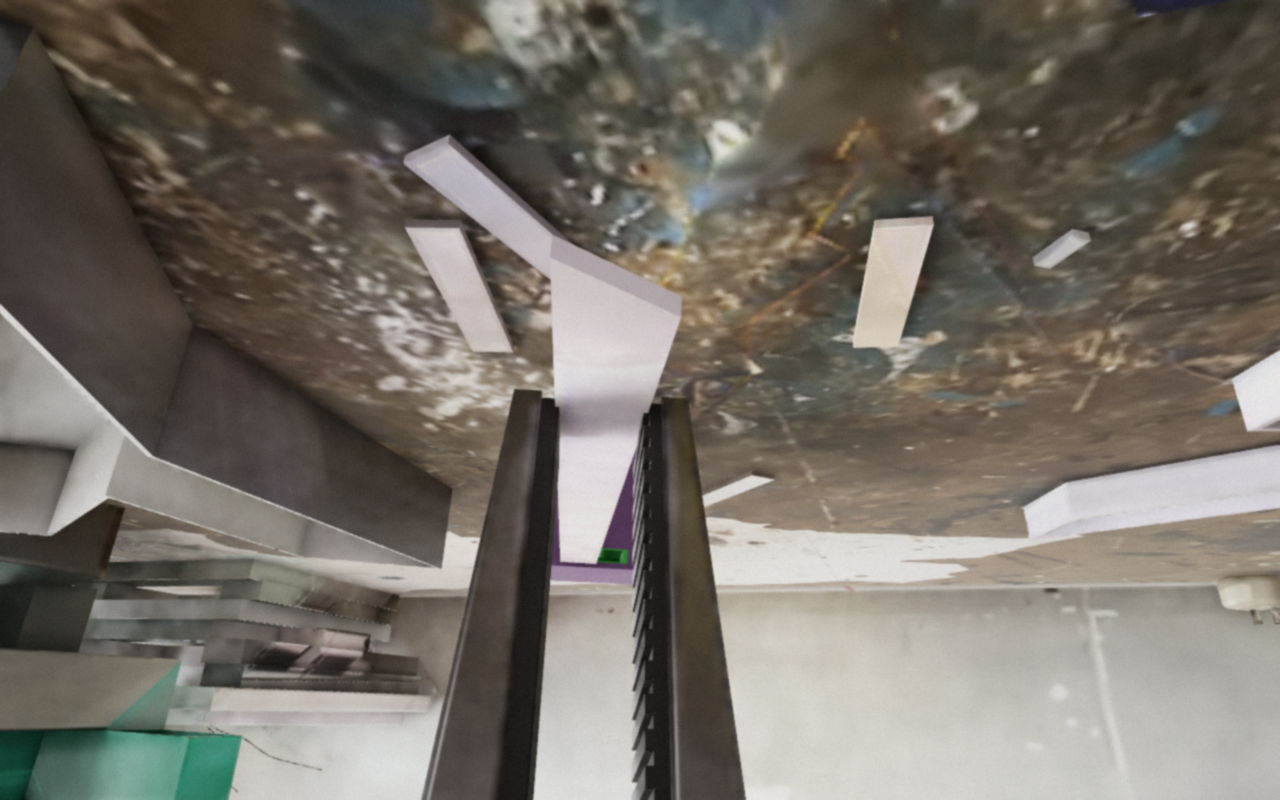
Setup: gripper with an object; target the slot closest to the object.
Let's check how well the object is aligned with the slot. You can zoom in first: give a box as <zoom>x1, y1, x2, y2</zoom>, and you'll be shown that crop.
<zoom>490, 470, 660, 640</zoom>
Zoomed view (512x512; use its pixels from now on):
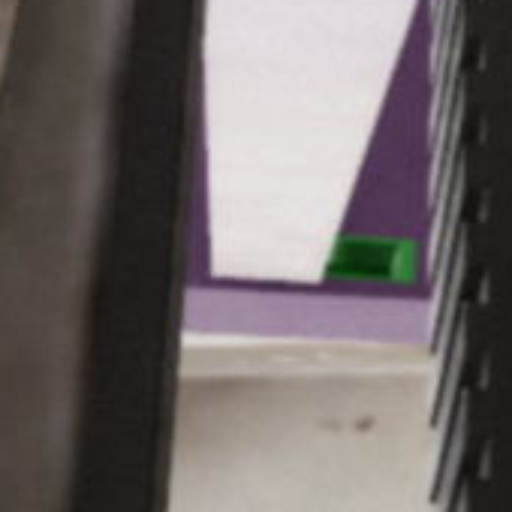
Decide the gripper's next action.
Tilt the object's tail end 2.8 deg up in the image, pivoting on its leading end. Shift the object 10.5 mm right and 2.8 mm up in the image. Then push it straight in.
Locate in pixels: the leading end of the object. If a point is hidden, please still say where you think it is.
(266, 269)
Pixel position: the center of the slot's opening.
(339, 257)
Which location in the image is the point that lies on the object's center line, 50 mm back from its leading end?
(274, 216)
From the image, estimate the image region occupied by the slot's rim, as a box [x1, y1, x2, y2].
[278, 237, 400, 277]
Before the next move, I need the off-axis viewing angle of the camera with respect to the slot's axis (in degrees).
10.6 deg
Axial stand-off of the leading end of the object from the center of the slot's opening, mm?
Hard to tell from nearly end-on: roughly 0 to 23 mm. A side view would help.
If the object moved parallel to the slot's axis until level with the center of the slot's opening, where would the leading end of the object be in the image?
(265, 275)
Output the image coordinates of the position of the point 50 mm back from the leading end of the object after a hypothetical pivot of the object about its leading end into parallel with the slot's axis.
(275, 196)
